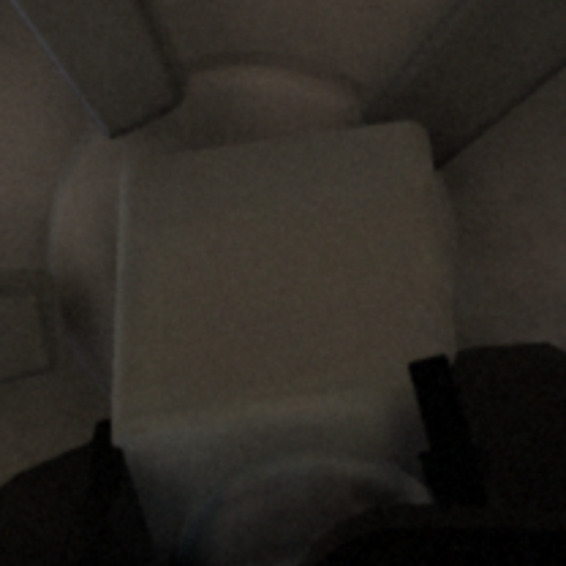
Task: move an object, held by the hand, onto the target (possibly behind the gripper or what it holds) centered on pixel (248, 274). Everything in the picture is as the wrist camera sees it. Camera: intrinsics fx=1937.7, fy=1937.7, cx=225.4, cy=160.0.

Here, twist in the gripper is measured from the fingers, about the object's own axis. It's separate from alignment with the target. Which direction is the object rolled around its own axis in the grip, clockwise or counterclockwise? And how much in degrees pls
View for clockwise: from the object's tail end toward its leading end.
7° clockwise

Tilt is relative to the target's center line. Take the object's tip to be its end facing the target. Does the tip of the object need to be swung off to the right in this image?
Yes.

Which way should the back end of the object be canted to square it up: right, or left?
It should be canted left.

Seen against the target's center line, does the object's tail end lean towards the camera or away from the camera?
Away

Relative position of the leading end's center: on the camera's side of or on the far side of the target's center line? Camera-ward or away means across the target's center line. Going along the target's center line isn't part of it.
Camera's side

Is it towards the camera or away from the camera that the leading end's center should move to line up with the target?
Away

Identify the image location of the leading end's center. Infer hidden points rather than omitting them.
(293, 277)

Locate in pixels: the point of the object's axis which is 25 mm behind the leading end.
(298, 386)

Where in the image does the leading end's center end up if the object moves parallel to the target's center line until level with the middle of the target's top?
(294, 245)

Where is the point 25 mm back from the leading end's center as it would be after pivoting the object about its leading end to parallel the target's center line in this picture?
(290, 354)
